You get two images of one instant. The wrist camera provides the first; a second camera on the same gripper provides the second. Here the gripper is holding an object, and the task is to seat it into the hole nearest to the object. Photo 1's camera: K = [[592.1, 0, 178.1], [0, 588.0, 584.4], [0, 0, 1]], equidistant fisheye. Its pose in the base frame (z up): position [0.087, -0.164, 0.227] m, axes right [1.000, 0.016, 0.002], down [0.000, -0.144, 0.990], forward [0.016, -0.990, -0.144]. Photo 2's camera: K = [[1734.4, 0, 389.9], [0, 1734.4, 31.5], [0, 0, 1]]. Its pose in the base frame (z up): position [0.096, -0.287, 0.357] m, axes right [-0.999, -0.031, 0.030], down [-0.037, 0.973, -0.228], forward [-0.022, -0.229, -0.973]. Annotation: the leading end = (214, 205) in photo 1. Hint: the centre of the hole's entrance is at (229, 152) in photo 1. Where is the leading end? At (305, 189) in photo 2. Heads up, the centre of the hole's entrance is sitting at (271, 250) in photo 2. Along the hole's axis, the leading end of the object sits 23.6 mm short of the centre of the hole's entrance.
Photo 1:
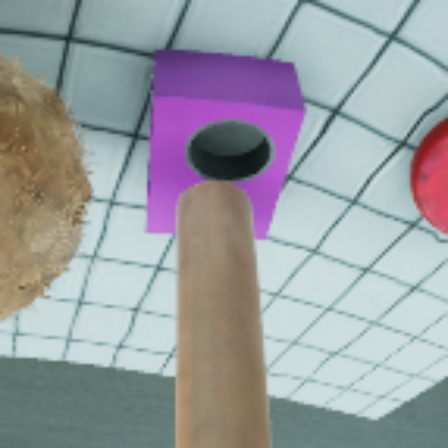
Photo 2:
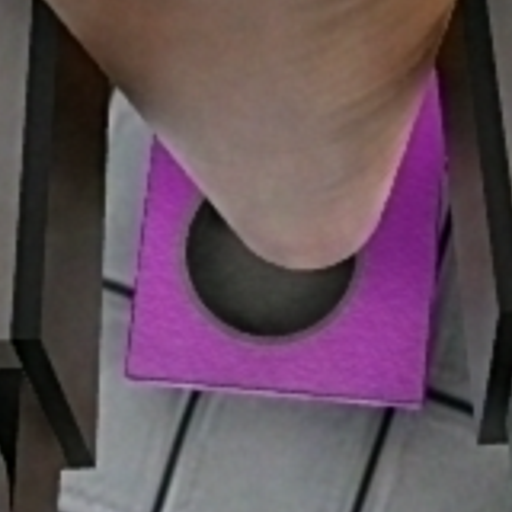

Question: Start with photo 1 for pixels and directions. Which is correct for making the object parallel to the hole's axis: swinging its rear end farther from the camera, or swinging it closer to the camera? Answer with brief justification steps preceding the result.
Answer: Leading end at (214, 205)
50 mm back along its center line: (218, 304)
If it were straight, that would be at (218, 308)
The difference has a component of 4.1 px closer to the camera
At about 1.7 px/mm, that's 4.1 / 1.7 = 2.4 mm
Its rear end leans asin(2.4 / 50) = 3° that way, so its leading end points farther from the camera
Answer: farther
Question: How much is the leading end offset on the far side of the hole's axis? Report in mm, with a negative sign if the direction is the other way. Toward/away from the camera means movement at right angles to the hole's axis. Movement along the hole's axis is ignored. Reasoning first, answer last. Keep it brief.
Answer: Leading end at (214, 205), hole at (229, 152)
Gap along the axis ≈ 23.6 mm
Pushed straight in, it lands at (212, 166)
Its miss has a component of 13.2 px farther from the camera
Scale that way ≈ 1.8 px/mm
Offset = 13.2 / 1.8 = 7.3 mm
Answer: 7.3
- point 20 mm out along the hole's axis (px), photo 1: (232, 184)
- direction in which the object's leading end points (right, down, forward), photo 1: [0.00, -0.98, 0.19]
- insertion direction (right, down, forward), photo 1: [0.00, -0.99, 0.14]
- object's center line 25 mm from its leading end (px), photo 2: (302, 174)
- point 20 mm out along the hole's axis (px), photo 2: (267, 238)
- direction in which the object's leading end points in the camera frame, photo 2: [-0.03, 0.18, 0.98]
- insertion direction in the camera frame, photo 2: [-0.03, 0.23, 0.97]
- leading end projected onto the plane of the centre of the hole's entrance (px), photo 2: (307, 207)
